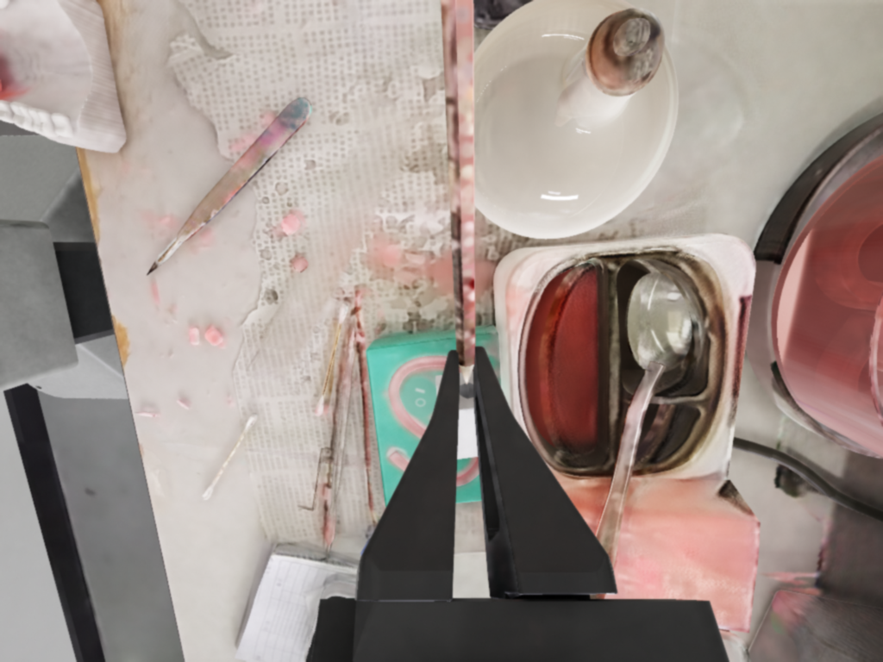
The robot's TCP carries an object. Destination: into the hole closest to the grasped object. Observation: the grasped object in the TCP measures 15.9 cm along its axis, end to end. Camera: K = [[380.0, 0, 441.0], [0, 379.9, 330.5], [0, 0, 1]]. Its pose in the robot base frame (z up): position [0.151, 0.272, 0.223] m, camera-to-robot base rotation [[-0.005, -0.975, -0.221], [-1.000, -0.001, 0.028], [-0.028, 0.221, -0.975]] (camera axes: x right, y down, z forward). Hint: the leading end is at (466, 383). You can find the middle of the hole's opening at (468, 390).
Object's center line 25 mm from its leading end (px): (465, 331)
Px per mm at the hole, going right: 2.3
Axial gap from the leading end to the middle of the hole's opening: 16.8 mm
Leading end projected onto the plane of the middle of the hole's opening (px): (466, 409)
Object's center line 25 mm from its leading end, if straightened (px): (467, 335)
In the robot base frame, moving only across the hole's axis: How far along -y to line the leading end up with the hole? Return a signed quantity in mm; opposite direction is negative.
1.0
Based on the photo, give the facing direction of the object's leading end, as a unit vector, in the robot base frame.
[-0.92, -0.04, -0.40]
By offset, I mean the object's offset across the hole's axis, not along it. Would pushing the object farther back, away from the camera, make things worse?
No
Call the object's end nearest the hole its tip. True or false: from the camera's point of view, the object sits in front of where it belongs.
True
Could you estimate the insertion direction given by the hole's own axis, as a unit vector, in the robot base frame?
[-0.88, -0.02, -0.48]
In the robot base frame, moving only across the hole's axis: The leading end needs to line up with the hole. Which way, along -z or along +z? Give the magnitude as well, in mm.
9.0 mm -z
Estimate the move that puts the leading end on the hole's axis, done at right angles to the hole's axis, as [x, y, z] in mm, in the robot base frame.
[5.0, -1.0, -9.0]
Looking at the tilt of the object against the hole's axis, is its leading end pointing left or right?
Right
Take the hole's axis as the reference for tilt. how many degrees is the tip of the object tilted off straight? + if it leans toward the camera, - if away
+5.5°
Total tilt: 5.7°
